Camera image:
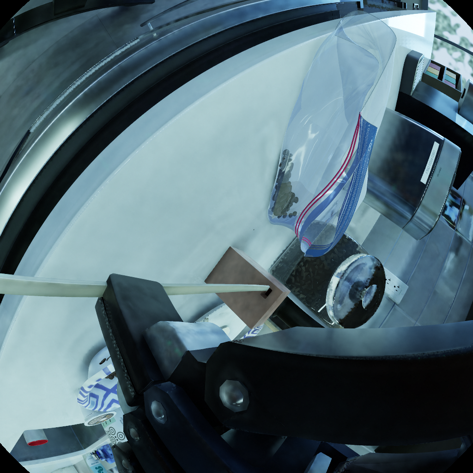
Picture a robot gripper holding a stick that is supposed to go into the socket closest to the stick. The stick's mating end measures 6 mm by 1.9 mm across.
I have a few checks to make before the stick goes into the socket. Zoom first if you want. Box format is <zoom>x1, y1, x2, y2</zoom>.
<zoom>220, 230, 320, 330</zoom>
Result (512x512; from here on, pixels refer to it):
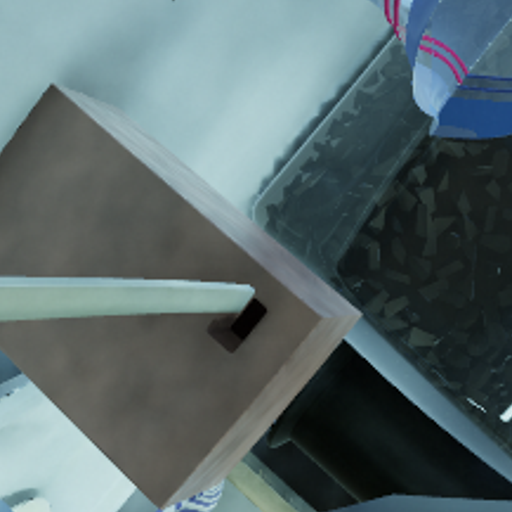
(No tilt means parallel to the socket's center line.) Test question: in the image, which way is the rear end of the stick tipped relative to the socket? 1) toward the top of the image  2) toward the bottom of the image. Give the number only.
2
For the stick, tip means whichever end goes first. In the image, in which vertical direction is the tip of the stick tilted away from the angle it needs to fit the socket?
Up
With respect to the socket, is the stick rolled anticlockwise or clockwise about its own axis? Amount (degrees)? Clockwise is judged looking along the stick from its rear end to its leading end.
2° anticlockwise
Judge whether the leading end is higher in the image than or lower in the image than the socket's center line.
Higher
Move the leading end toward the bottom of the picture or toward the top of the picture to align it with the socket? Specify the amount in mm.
4.2 mm down
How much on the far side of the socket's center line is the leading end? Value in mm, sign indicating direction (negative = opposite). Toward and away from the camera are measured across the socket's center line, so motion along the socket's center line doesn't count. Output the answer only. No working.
-3.1
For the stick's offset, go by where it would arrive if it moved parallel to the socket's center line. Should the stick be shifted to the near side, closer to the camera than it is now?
No
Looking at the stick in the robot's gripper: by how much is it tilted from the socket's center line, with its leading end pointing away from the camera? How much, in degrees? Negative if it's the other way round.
0
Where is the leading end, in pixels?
[244, 298]
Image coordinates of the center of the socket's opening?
[236, 320]
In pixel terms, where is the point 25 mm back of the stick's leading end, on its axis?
[200, 302]
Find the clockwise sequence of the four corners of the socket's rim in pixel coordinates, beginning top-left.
[240, 285], [268, 309], [232, 355], [204, 330]
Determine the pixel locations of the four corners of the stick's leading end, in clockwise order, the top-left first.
[248, 284], [256, 290], [240, 312], [232, 306]
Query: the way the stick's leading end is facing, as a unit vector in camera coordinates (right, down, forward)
[0.44, 0.19, 0.88]
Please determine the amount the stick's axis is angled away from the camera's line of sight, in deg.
18
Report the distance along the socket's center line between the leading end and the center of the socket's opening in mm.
4.1 mm
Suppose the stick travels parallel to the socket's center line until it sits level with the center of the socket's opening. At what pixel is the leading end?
[251, 298]
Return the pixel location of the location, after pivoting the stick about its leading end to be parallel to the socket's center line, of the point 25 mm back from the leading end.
[198, 298]
